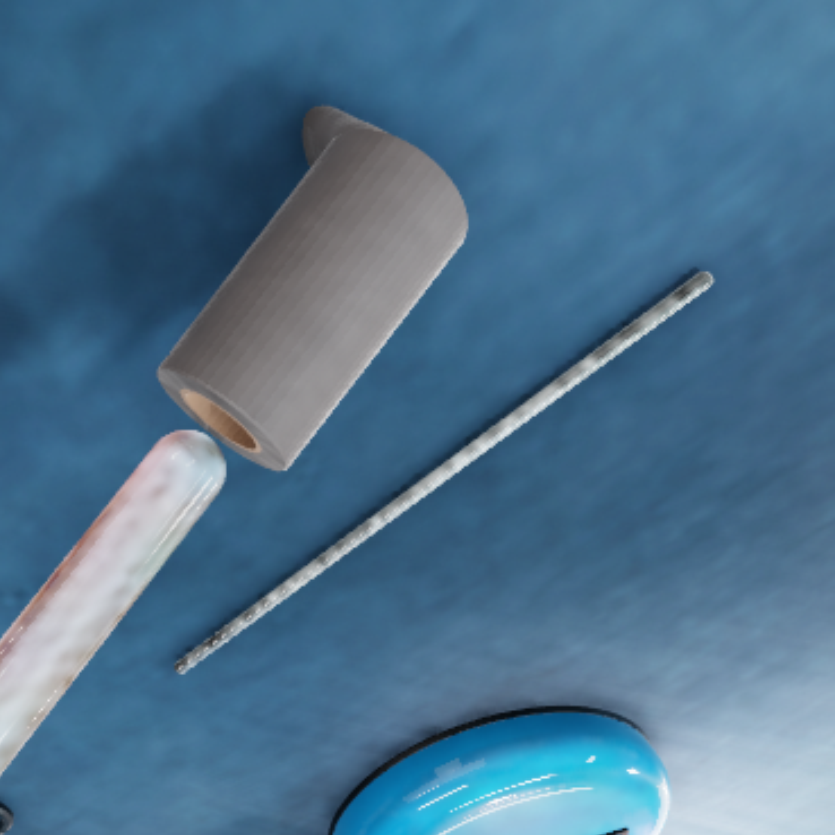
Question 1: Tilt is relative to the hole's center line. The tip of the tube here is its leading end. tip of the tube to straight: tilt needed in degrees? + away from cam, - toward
-8.4°
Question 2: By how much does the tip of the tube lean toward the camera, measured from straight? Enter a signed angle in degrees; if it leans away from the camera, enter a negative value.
-8.4°
